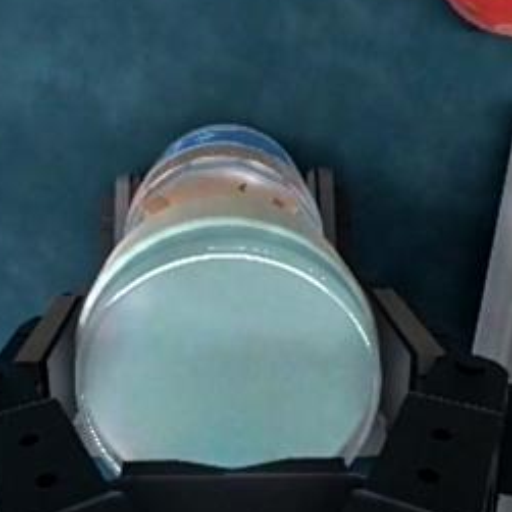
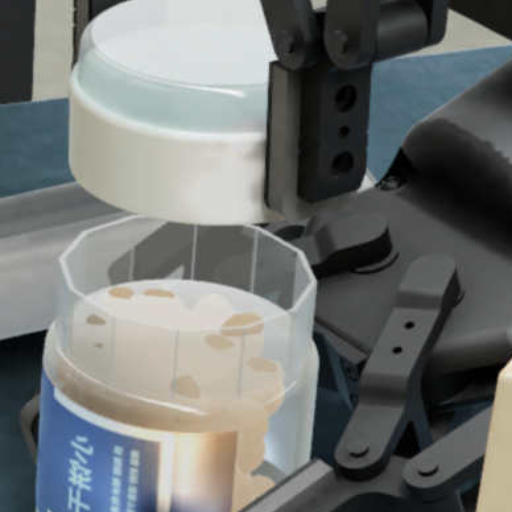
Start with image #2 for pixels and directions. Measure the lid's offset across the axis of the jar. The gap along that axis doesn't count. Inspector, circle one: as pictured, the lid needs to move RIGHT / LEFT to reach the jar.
Left

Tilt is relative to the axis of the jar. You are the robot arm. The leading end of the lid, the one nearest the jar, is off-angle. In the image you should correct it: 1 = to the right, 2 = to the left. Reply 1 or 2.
2

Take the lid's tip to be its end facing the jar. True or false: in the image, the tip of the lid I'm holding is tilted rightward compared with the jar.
True

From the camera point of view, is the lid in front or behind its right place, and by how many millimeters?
Behind, 4.0 mm

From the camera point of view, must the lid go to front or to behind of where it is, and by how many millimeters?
To front, 4.0 mm
